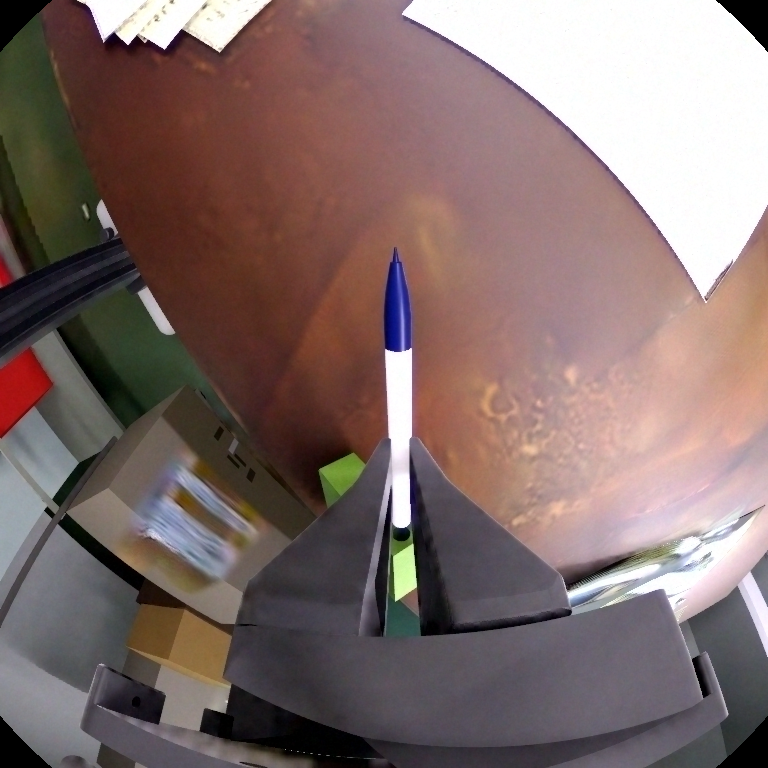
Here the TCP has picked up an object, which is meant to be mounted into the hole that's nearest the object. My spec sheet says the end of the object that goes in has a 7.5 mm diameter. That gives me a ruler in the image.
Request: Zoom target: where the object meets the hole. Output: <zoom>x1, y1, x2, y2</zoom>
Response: <zoom>330, 450, 440, 560</zoom>
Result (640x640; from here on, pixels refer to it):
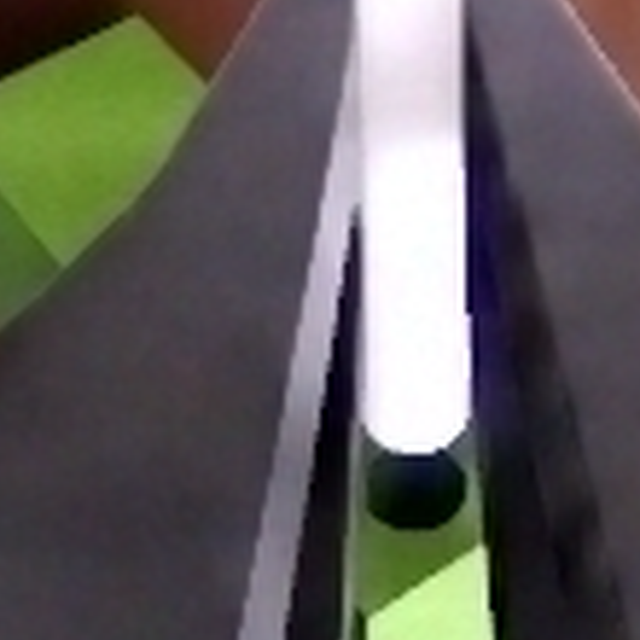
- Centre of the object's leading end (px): (414, 411)
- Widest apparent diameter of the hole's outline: 108 px
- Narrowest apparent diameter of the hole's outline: 87 px
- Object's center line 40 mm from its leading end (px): (409, 5)
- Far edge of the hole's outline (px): (414, 444)
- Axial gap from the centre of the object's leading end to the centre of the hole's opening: 1.50 cm
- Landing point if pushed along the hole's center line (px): (415, 519)

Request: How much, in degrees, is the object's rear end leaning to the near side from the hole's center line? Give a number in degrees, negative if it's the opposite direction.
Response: -1

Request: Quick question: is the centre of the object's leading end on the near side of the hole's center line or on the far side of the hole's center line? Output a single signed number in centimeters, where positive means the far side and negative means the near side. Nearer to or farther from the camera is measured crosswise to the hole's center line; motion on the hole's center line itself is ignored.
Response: -0.31

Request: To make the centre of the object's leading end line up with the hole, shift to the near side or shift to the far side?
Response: Far side
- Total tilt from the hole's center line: 1 degree
